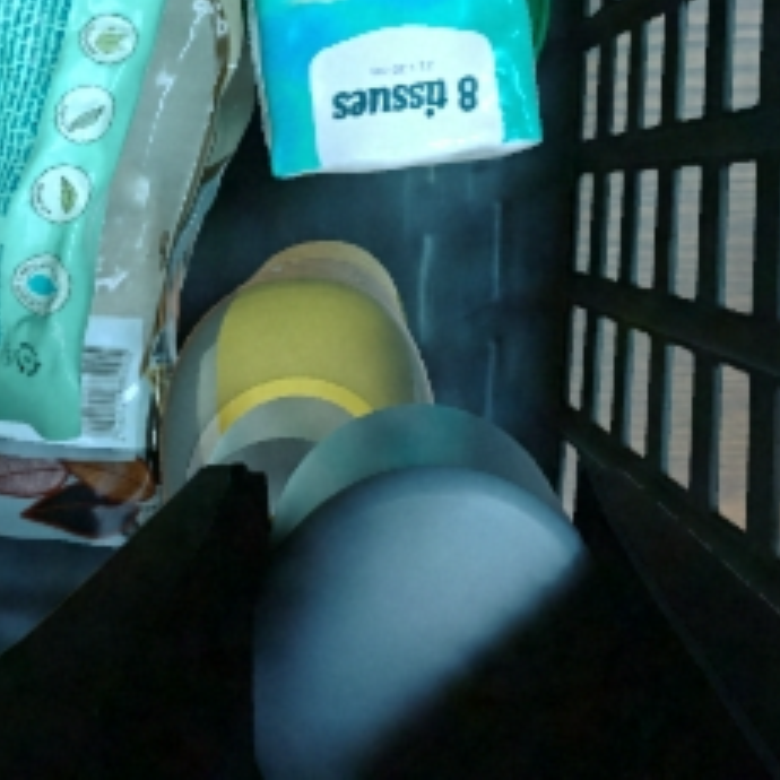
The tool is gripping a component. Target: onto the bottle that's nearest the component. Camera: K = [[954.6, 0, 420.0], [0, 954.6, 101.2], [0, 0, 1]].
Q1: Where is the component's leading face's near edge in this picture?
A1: (423, 403)
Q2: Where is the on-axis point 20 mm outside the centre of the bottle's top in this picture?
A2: (266, 616)
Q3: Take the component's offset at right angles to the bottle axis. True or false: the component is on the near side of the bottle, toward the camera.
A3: True
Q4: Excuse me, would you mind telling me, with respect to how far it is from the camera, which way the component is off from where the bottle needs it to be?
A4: Too near the camera
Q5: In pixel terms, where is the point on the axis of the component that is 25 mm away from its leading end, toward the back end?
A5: (432, 668)
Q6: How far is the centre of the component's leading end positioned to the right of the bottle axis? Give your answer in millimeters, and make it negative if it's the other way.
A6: 15.6
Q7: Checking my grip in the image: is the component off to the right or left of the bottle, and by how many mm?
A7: Right, 15.6 mm
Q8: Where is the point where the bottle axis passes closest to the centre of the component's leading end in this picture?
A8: (267, 611)
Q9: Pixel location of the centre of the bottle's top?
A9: (282, 547)
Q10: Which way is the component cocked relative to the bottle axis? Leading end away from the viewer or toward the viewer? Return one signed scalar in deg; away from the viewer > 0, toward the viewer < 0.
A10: 1
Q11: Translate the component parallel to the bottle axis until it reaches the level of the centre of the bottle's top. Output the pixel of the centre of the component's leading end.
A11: (409, 503)
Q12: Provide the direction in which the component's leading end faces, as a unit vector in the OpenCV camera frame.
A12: [-0.05, 0.12, 0.99]
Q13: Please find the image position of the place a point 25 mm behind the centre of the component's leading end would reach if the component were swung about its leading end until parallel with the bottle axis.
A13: (436, 673)
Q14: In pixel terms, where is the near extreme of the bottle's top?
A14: (287, 437)
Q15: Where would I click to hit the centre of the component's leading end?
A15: (418, 558)
